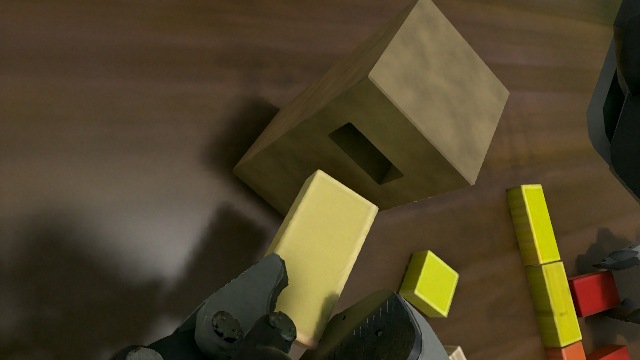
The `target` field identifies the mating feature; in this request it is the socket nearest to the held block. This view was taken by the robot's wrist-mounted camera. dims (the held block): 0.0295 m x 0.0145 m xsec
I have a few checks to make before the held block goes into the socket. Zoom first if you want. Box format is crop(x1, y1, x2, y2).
crop(170, 20, 510, 360)
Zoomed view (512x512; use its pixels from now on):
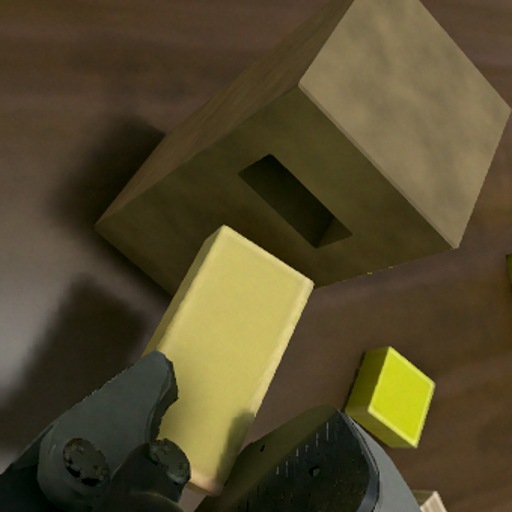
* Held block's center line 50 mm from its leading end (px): (175, 428)
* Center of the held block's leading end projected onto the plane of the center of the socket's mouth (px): (273, 236)

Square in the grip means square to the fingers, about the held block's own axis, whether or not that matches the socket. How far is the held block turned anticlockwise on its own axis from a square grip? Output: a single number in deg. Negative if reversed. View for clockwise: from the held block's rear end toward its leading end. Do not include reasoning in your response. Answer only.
9

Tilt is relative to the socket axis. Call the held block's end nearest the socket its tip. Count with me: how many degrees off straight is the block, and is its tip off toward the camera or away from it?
6 degrees, toward the camera.

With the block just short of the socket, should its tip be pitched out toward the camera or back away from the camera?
Back away from the camera

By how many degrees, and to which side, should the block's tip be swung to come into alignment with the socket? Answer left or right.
4 degrees, right

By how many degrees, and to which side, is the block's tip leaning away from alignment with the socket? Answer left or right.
4 degrees, left

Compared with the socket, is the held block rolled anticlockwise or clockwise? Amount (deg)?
Anticlockwise, 10°

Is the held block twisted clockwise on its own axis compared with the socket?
No
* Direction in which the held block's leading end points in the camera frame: [0.43, -0.80, 0.43]
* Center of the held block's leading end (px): (259, 259)
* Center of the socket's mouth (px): (294, 203)
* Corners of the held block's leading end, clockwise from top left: (205, 238), (224, 222), (316, 282), (292, 293)
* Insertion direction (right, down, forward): [0.46, -0.72, 0.52]

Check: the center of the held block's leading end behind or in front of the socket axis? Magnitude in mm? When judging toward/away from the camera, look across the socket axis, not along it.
Behind, 18 mm

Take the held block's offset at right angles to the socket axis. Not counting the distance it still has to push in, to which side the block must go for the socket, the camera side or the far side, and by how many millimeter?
To the camera side, 18 mm.

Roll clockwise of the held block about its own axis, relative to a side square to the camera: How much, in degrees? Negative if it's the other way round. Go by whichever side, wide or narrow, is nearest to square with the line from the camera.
14
